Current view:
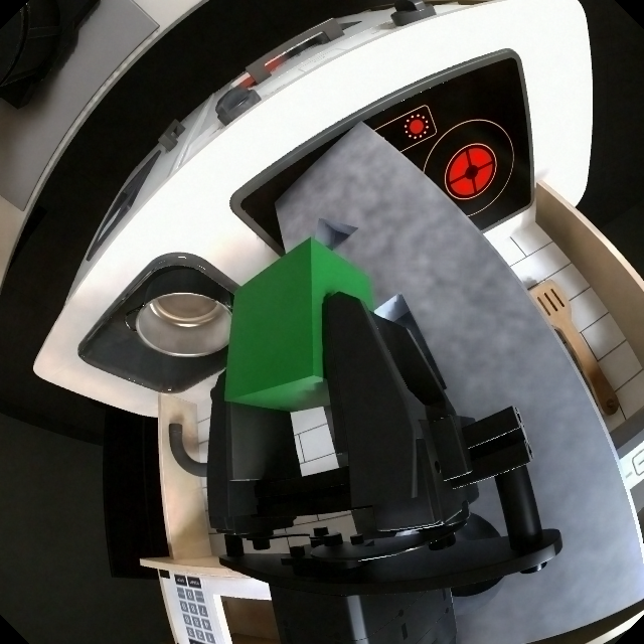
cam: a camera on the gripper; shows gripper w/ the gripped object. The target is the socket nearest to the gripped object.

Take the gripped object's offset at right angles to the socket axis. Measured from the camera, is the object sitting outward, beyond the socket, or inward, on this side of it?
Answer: Outward

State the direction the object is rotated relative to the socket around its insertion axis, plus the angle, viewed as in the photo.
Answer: clockwise, 15°

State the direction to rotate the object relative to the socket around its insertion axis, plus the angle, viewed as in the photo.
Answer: counterclockwise, 15°

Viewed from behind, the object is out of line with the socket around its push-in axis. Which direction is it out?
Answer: Clockwise

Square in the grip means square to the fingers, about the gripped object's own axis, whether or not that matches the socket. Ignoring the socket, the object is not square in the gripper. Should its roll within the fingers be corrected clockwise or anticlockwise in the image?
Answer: Anticlockwise
